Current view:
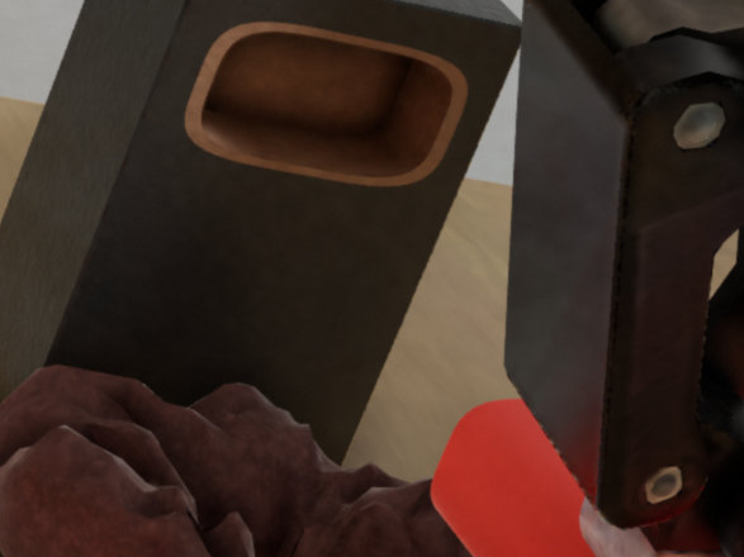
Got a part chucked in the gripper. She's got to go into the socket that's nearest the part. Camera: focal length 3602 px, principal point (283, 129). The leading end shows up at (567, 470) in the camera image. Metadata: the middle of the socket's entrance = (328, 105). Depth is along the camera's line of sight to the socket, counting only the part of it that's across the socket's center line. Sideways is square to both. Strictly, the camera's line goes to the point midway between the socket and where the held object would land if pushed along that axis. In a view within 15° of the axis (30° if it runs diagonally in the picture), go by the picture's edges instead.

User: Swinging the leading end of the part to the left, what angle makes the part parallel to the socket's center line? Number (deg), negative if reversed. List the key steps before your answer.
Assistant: Leading end at (567, 470)
10 mm back along its center line: (600, 510)
If it were straight, that would be at (599, 510)
The difference has a component of 0.9 px to the right
At about 7.48 px/mm, that's 0.9 / 7.48 = 0.1 mm
Its back end leans asin(0.1 / 10) = 1° that way, so its leading end points to the left
Answer: -1

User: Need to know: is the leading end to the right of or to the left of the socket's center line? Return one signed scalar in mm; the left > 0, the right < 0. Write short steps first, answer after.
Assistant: Leading end at (567, 470), socket at (328, 105)
Gap along the axis ≈ 108.0 mm
Pushed straight in, it lands at (276, 113)
Its miss has a component of 44.6 px to the left
Scale that way ≈ 6.22 px/mm
Offset = 44.6 / 6.22 = 7.2 mm
Answer: 7.2

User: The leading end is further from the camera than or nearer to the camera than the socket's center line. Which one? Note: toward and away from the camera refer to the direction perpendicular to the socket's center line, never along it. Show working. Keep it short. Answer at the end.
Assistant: Leading end at (567, 470), socket at (328, 105)
Gap along the axis ≈ 108.0 mm
Pushed straight in, it lands at (276, 113)
Its miss has a component of 27.6 px nearer to the camera
Scale that way ≈ 5.05 px/mm
Offset = 27.6 / 5.05 = 5.5 mm
Answer: Nearer
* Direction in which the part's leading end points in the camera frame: [-0.38, -0.45, 0.80]
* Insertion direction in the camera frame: [-0.37, -0.45, 0.81]
